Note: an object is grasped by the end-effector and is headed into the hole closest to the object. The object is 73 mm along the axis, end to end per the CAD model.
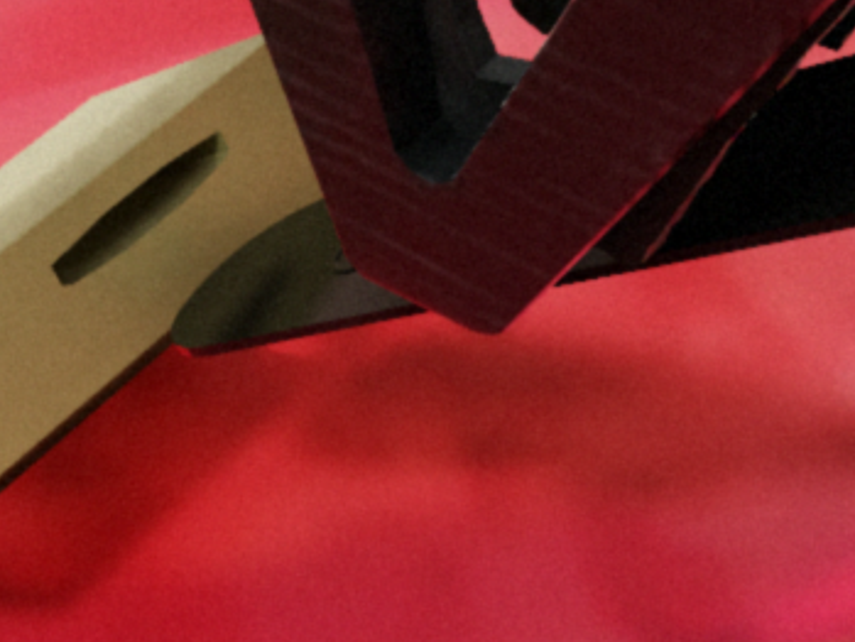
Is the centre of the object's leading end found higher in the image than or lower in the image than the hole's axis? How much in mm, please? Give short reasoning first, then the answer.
Leading end at (203, 290), hole at (143, 208)
Gap along the axis ≈ 2.3 mm
Pushed straight in, it lands at (183, 295)
Its miss has a component of 94.6 px toward the bottom of the picture
Scale that way ≈ 14.16 px/mm
Offset = 94.6 / 14.16 = 6.7 mm
Answer: Lower, 6.7 mm
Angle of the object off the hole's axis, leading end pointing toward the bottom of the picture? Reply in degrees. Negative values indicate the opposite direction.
0
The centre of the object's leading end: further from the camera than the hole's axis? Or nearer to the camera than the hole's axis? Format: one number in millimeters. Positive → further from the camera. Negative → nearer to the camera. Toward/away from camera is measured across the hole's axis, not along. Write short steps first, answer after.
Leading end at (203, 290), hole at (143, 208)
Gap along the axis ≈ 2.3 mm
Pushed straight in, it lands at (183, 295)
Its miss has a component of 17.5 px further from the camera
Scale that way ≈ 10.84 px/mm
Offset = 17.5 / 10.84 = 1.6 mm
Answer: 1.6
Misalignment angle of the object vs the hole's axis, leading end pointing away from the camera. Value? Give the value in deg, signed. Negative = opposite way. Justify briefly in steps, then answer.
If it were straight, the object would be seen about 40° from end-on
It's seen about 41° from end-on
Its rear end leans 41 - 40 = 1° further from the camera, so its leading end points nearer to the camera
Answer: -1
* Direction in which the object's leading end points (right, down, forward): [-0.59, -0.01, 0.81]
